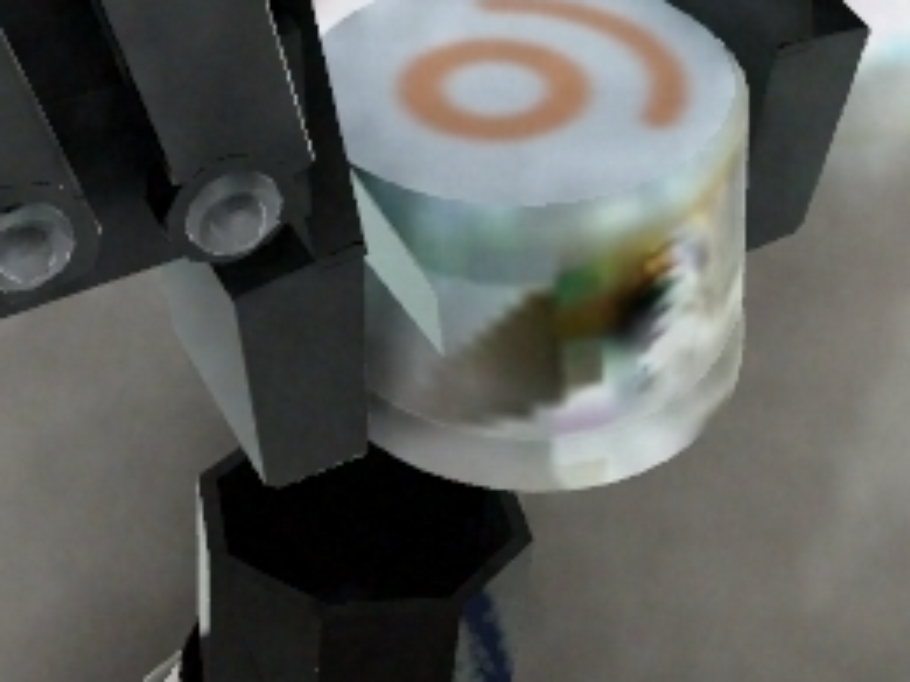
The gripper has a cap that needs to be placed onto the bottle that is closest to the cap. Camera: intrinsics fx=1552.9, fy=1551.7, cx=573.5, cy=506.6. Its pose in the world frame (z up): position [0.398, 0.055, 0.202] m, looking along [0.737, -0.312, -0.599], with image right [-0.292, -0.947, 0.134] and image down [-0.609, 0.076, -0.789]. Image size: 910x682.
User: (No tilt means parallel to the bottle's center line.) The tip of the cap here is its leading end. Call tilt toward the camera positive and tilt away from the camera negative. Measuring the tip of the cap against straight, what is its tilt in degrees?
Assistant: -9°
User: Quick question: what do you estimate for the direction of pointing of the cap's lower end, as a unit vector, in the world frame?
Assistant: [0.11, -0.17, -0.98]
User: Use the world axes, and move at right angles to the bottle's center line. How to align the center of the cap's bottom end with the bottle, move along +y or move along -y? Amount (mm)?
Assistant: +y, 10.5 mm
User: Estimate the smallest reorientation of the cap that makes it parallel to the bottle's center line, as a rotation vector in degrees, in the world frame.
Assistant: [10, 6, 0]
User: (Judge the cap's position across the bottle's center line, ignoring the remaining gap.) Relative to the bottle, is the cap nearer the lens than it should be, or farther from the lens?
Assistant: Farther
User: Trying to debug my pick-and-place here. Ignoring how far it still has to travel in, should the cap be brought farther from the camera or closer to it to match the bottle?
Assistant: Closer
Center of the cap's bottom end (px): x=526, y=337
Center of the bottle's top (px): x=366, y=507
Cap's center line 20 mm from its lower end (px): x=520, y=93
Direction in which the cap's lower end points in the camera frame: [-0.01, 0.69, 0.72]
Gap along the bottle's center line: 15.9 mm
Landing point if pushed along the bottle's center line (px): x=502, y=509
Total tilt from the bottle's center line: 12°
